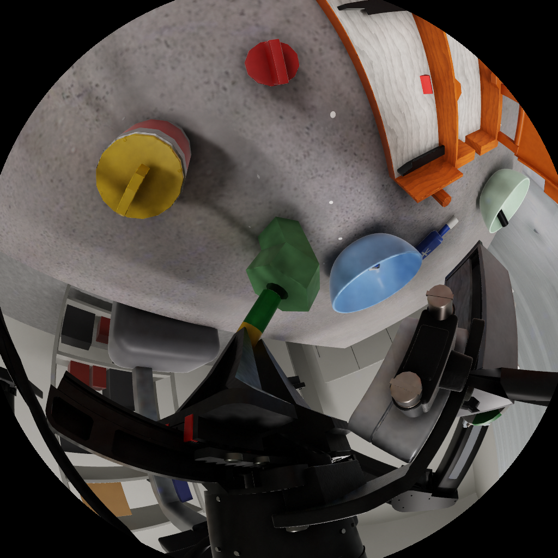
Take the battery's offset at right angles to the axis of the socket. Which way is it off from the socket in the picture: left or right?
Left
